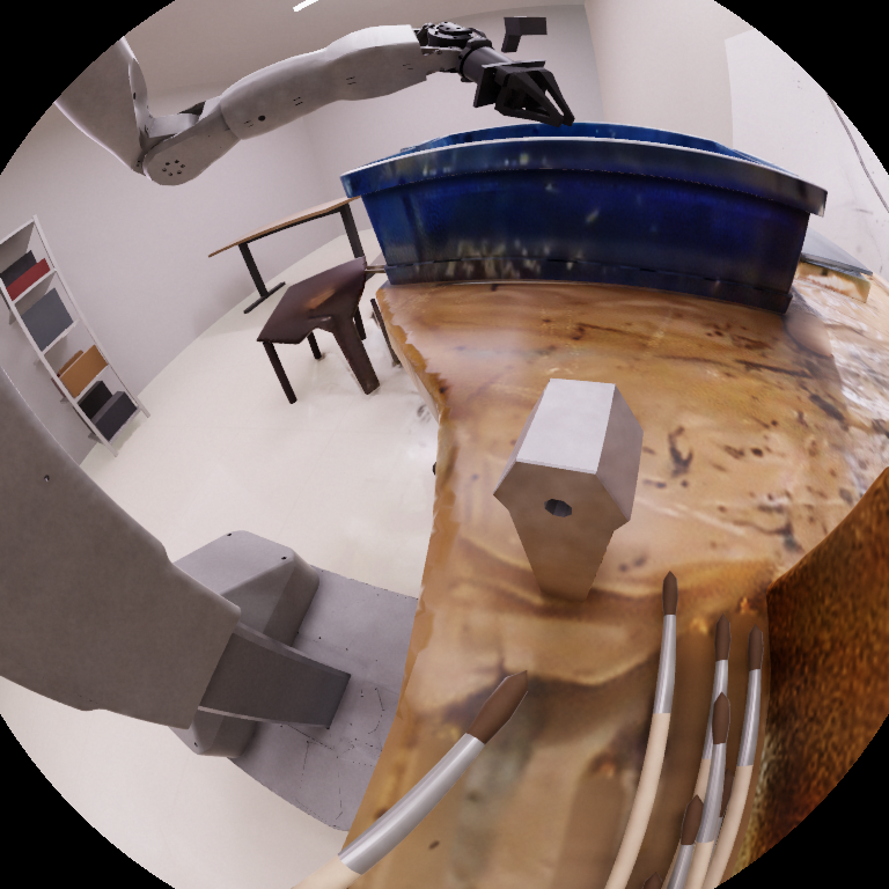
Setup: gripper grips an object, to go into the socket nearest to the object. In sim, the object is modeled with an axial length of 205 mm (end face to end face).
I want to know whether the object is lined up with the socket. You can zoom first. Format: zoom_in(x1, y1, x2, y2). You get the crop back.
zoom_in(350, 450, 740, 840)
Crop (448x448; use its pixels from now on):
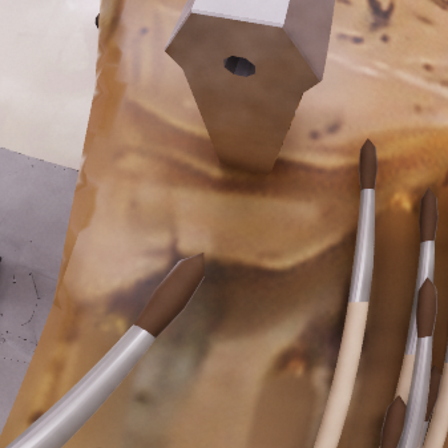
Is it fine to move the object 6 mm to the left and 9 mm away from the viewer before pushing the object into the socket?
No. That move goes the wrong way. Swing the object's back end 10° to the right and 14° away from the viewer, pivoting on its leading end. Move the object 6 mm to the left and 9 mm toward the viewer. Then slide it straight in.
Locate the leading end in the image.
[203, 252]
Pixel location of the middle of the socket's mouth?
[239, 66]
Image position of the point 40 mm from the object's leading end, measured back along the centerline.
[57, 426]
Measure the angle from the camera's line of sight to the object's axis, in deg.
69°
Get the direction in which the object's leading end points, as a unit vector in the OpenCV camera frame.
[0.61, -0.47, 0.63]
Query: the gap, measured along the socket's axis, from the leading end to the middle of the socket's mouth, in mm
35 mm
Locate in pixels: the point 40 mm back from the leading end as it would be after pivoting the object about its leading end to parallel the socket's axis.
[103, 437]
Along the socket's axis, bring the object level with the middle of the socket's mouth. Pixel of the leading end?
[261, 95]
